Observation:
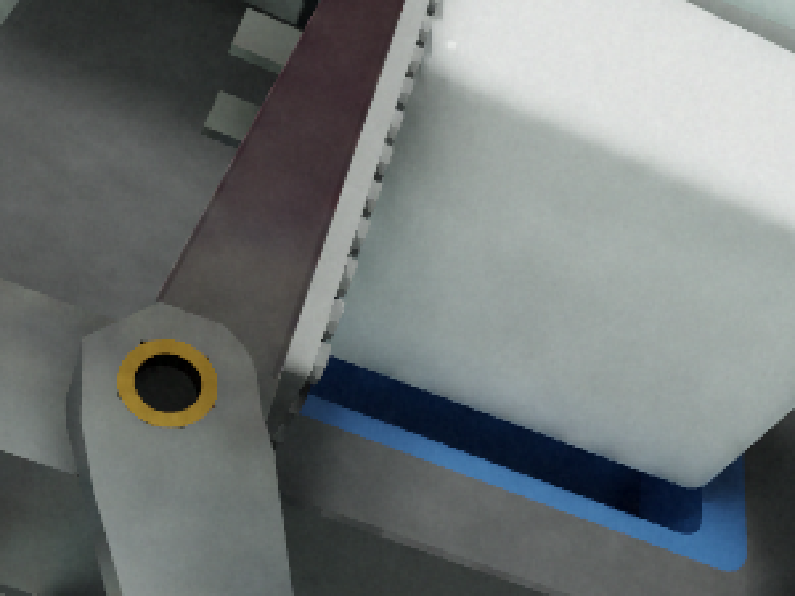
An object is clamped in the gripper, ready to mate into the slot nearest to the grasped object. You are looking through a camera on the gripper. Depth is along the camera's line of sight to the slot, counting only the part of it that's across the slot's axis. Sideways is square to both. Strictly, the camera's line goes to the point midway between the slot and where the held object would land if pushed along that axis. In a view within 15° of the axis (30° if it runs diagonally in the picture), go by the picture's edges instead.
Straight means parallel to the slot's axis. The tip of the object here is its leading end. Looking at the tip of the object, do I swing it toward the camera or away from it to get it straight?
Toward
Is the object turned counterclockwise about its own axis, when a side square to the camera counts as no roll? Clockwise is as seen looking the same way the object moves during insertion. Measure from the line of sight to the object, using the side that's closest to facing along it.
yes
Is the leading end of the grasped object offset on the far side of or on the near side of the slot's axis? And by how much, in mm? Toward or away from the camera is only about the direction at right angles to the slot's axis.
far side, 2.8 mm
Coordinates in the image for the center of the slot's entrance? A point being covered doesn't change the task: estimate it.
(499, 373)
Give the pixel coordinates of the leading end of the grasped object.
(511, 347)
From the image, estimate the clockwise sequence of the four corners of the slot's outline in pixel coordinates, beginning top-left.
(303, 210), (700, 375), (702, 541), (248, 371)
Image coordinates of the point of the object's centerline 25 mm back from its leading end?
(598, 232)
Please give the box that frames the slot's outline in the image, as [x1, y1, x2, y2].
[248, 210, 702, 541]
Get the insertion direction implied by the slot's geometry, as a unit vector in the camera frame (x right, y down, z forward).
[-0.44, 0.61, 0.66]
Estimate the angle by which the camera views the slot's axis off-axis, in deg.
45.9°
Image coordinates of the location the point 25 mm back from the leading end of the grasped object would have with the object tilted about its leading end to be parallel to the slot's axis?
(602, 219)
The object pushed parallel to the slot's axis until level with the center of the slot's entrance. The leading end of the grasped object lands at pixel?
(503, 357)
